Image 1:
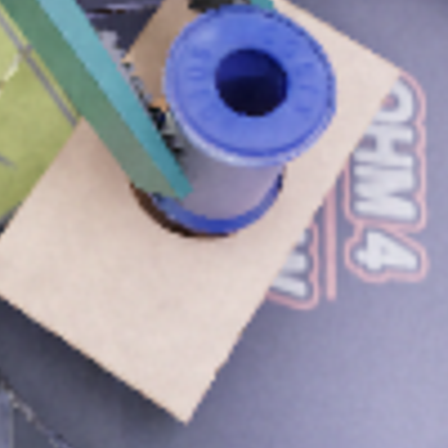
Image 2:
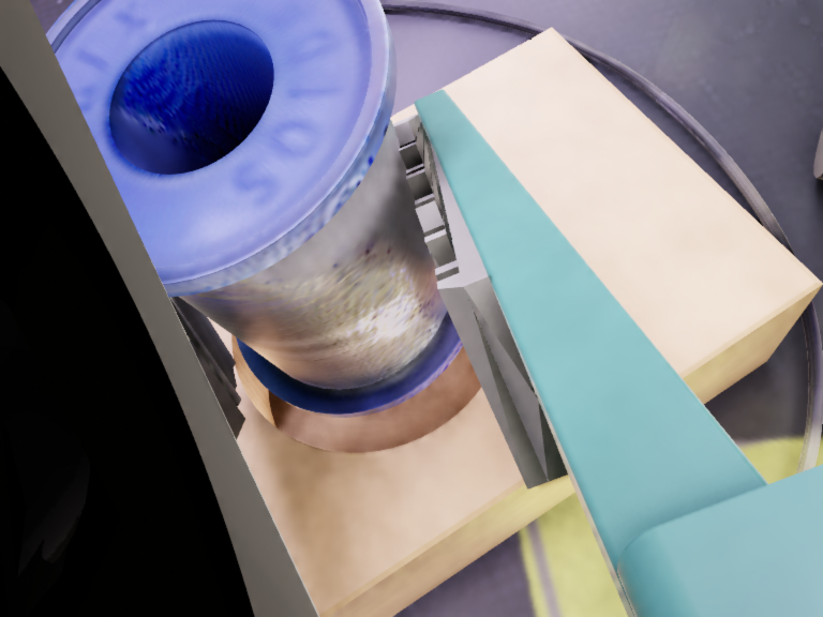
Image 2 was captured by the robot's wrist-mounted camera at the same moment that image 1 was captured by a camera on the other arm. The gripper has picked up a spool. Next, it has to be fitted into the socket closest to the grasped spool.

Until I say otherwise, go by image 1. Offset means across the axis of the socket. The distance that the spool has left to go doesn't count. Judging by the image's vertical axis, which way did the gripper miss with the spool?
Down

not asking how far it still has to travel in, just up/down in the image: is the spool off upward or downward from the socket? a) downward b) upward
a

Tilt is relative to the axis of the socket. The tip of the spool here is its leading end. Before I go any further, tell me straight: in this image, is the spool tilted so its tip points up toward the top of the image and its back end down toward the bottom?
No

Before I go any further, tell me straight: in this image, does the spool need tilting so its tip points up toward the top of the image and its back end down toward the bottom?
Yes

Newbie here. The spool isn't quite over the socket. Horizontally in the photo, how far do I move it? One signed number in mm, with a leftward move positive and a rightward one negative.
+2.0 mm

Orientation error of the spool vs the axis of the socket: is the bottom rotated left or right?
Left

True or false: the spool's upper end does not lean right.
false
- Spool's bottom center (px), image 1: (211, 164)
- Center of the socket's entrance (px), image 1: (203, 161)
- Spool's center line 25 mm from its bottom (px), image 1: (229, 129)
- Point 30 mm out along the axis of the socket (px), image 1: (213, 136)
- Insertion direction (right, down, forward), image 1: [0.00, 0.27, 0.96]
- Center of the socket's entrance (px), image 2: (366, 319)
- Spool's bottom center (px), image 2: (355, 292)
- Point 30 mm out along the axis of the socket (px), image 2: (329, 212)
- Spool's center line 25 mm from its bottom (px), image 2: (294, 219)
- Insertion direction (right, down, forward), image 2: [0.10, 0.46, 0.88]
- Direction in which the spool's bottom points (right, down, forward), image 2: [0.25, 0.35, 0.90]
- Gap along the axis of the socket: 4.4 mm
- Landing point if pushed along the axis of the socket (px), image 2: (360, 305)
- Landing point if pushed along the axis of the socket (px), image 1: (210, 167)
